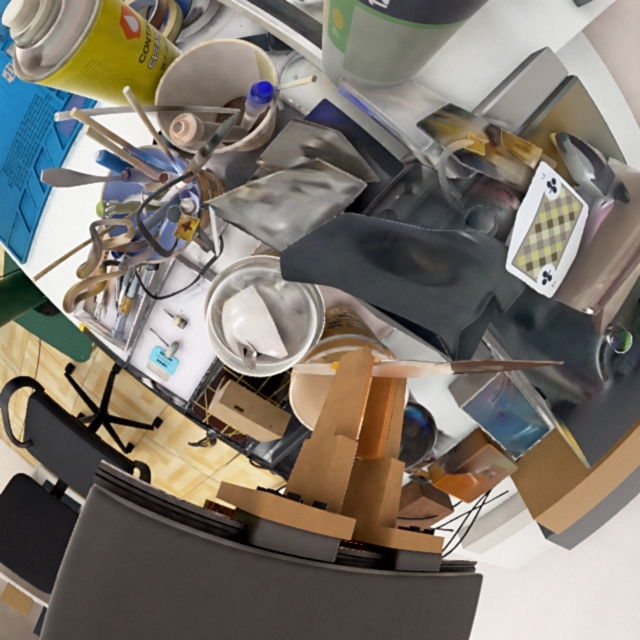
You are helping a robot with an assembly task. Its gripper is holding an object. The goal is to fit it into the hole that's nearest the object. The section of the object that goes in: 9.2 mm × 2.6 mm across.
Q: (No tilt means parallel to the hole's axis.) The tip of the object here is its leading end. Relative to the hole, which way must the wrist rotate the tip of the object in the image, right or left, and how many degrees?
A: Left, 2 degrees
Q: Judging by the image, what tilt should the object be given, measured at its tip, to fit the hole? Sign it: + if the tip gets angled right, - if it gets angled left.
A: -2°
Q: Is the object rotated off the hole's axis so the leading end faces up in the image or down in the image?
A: up
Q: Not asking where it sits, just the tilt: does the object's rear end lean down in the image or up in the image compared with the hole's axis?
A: down
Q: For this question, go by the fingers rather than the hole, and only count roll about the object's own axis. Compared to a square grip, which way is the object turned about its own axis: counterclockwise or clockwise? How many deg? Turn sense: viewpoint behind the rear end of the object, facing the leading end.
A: clockwise, 2°
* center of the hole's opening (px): (239, 408)
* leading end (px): (295, 368)
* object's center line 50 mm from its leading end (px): (336, 368)
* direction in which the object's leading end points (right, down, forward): [-0.45, 0.13, 0.89]
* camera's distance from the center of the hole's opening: 30.2 cm
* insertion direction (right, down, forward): [-0.51, 0.42, 0.75]
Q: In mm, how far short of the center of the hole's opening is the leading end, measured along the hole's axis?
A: Can't tell exactly from this far: roughly 104 to 135 mm. A closer look would help.
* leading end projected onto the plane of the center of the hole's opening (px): (237, 406)
